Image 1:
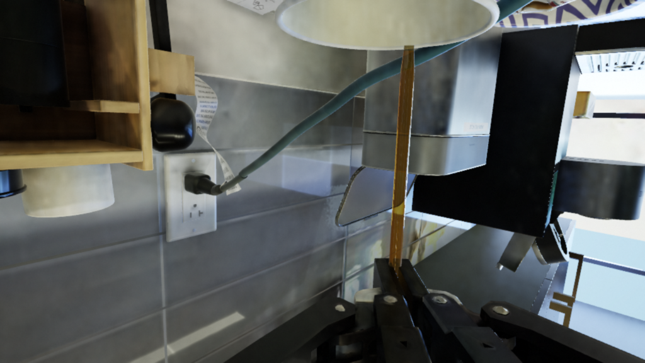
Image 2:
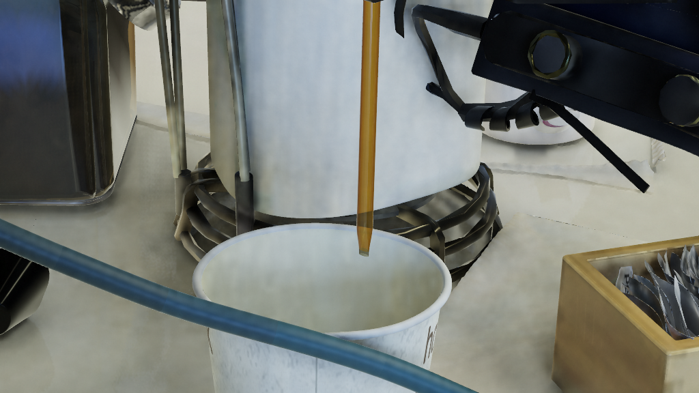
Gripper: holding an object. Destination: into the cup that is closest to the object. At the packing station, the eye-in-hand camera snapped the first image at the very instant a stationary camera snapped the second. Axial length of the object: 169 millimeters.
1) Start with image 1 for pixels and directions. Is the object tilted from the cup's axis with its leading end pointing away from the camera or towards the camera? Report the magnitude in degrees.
towards, 1 deg

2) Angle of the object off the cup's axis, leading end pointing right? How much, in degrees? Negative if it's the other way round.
-1

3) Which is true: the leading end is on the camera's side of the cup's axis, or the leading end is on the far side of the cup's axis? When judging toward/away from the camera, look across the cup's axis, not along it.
camera's side

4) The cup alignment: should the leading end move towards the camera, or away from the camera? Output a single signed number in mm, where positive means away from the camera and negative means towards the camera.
7.3

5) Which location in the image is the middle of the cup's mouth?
[380, 27]

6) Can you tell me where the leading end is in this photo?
[409, 45]

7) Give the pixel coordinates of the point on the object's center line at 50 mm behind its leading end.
[401, 169]

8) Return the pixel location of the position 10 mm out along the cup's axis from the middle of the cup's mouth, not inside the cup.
[378, 52]

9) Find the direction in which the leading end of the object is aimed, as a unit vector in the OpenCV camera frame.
[0.02, -0.98, -0.20]

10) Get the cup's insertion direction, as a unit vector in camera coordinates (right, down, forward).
[0.04, -0.98, -0.18]

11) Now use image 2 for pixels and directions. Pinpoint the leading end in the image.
[363, 254]

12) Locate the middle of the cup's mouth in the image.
[322, 275]

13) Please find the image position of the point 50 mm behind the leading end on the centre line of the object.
[368, 120]

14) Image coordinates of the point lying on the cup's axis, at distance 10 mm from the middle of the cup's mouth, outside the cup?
[322, 249]

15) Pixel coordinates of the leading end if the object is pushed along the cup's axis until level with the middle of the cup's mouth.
[363, 277]

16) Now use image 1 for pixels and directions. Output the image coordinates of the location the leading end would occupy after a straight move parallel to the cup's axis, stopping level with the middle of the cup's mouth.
[411, 22]

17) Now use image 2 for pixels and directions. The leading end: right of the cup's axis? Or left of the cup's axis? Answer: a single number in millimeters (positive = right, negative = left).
14.1

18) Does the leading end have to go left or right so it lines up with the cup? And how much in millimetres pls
left, 14.1 mm
